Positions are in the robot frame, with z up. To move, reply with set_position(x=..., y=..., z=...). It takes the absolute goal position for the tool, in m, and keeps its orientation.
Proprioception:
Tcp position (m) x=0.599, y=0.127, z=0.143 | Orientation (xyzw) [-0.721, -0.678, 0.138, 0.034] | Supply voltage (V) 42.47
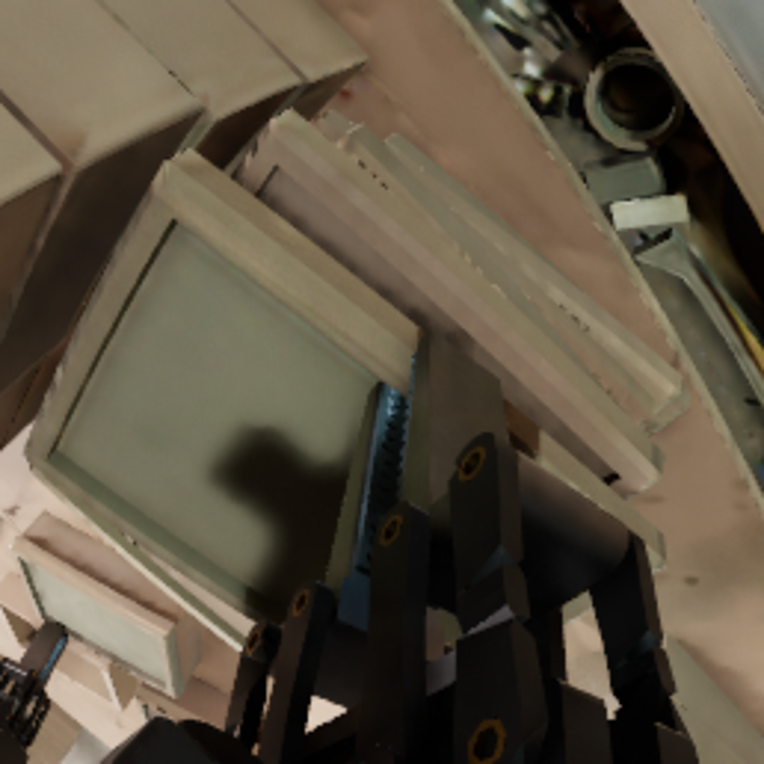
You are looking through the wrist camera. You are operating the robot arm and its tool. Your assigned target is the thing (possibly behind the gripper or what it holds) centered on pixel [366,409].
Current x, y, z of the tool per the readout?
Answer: x=0.599, y=0.127, z=0.143
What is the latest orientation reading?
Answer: [-0.721, -0.678, 0.138, 0.034]
